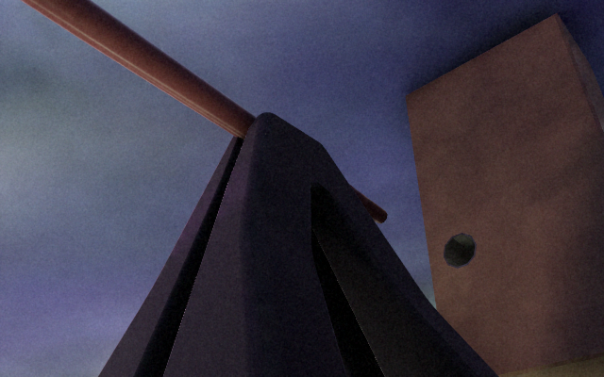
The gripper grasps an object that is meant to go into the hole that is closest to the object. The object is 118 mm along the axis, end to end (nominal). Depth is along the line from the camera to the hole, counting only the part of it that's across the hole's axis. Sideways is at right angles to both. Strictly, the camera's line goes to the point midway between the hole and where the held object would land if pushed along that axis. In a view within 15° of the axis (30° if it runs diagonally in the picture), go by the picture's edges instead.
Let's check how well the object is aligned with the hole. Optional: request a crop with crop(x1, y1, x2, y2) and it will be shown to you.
crop(320, 150, 500, 330)
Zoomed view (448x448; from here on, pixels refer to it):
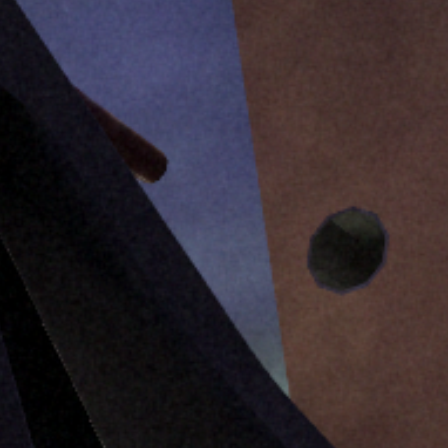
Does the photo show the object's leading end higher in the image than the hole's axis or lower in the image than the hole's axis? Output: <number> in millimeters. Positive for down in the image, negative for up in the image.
3.7
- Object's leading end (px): x=153, y=167
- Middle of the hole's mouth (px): x=347, y=250
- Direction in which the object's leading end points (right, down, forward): [0.69, 0.44, 0.57]
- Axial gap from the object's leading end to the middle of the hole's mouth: 26.3 mm
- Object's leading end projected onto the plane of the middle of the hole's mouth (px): x=321, y=282
